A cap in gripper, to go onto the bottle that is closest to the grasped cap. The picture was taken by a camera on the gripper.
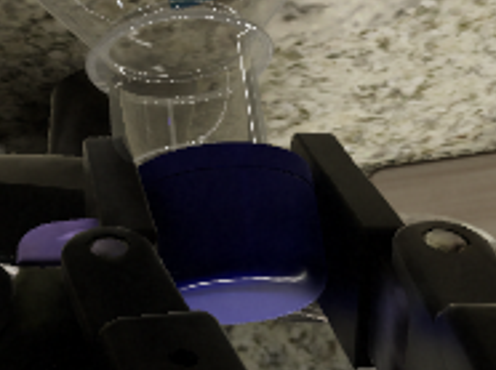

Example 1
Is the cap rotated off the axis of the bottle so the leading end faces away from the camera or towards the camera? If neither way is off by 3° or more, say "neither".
neither
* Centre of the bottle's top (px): [192, 173]
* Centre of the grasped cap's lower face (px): [216, 180]
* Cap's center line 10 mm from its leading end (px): [224, 240]
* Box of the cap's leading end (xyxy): [124, 140, 310, 214]
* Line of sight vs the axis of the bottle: 68°
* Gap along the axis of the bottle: 1.0 mm
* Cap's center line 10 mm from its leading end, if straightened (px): [224, 240]
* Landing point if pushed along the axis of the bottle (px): [215, 174]
